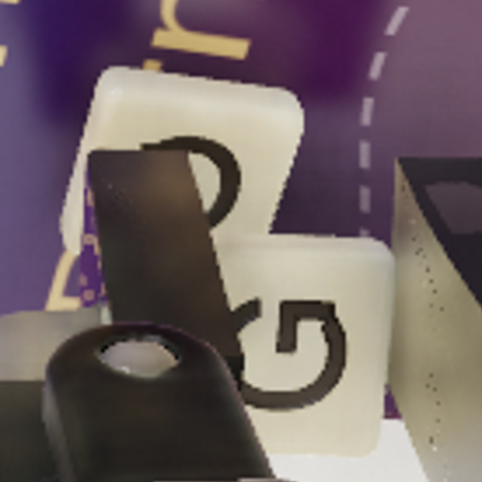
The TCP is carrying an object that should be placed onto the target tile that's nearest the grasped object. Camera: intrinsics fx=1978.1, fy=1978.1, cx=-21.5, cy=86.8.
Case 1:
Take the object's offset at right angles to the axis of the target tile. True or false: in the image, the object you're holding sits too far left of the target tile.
False
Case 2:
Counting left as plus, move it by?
3.9 mm
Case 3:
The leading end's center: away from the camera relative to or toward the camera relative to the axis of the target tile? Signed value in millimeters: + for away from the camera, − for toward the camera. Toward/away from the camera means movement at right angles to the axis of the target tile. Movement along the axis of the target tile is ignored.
7.1
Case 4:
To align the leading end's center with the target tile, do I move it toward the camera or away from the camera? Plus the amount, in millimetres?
Toward, 7.1 mm
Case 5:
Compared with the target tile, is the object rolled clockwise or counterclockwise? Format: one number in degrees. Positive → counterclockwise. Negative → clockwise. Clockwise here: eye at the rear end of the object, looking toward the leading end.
8
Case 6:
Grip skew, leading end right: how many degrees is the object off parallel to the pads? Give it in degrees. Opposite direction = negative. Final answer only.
0
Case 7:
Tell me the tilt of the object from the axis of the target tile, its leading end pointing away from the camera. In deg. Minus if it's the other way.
19
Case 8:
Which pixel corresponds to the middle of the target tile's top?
(184, 188)
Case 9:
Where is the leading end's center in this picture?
(272, 337)
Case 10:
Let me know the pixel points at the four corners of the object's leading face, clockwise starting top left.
(171, 228), (391, 238), (370, 442), (156, 433)
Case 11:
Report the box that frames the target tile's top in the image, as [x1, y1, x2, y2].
[60, 87, 312, 282]
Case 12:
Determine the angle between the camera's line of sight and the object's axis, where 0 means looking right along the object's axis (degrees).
23°
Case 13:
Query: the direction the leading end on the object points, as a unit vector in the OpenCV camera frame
[-0.01, -0.24, 0.97]
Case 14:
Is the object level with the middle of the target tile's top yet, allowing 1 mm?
No
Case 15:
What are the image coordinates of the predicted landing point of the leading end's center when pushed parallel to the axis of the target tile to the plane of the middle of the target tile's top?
(241, 235)
